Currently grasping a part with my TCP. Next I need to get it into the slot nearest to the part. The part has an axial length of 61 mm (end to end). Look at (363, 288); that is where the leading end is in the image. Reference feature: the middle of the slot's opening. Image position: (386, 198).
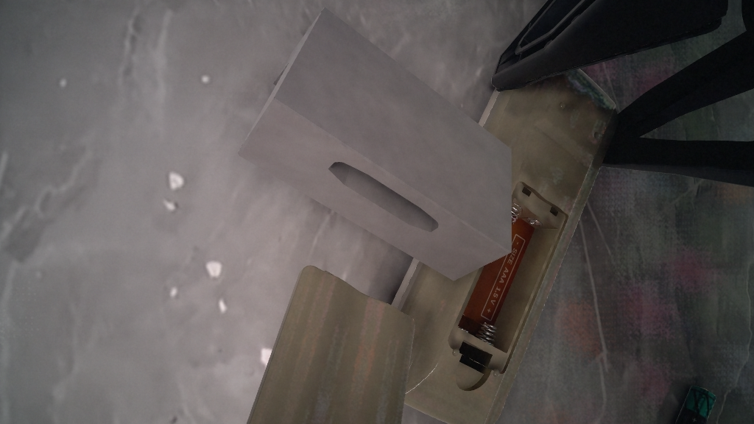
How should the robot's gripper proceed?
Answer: It's lined up and straight, so slide it straight in.
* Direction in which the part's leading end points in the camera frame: [0.18, -0.75, 0.64]
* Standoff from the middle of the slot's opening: 2.2 cm
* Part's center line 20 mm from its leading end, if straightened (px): (336, 398)
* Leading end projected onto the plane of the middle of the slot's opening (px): (384, 199)
